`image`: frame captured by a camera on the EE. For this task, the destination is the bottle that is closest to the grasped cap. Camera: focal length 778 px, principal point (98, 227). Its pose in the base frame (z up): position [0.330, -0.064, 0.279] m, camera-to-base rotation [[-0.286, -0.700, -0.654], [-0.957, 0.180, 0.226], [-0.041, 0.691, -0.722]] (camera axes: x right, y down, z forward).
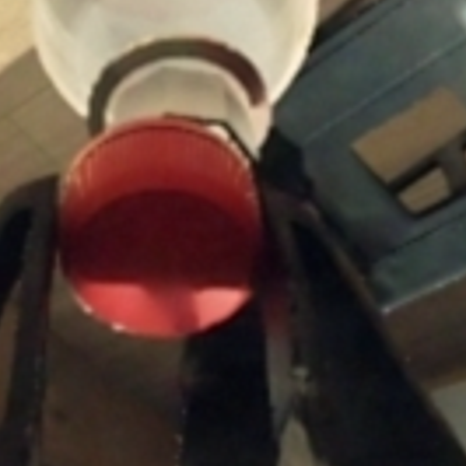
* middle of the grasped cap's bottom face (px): (158, 203)
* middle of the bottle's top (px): (180, 174)
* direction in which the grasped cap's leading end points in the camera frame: [0.05, -0.56, 0.83]
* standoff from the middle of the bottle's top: 6.6 mm
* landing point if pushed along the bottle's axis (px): (158, 176)
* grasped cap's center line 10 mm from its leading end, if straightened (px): (159, 246)
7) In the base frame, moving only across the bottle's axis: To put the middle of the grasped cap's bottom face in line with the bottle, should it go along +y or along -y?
-y
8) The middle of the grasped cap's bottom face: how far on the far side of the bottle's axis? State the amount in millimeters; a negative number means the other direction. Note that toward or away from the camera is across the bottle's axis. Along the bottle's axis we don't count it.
0.4
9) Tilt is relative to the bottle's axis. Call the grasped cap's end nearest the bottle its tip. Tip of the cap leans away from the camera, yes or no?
Yes
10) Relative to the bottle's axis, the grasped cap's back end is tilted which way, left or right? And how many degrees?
0°
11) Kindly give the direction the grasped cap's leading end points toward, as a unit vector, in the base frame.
[-0.17, 0.04, -0.99]
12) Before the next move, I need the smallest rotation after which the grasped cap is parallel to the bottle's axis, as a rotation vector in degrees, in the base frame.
[-2, -10, 0]
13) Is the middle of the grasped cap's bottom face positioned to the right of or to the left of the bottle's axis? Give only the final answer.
left
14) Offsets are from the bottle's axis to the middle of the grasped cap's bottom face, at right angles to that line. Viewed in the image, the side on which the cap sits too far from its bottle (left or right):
Left
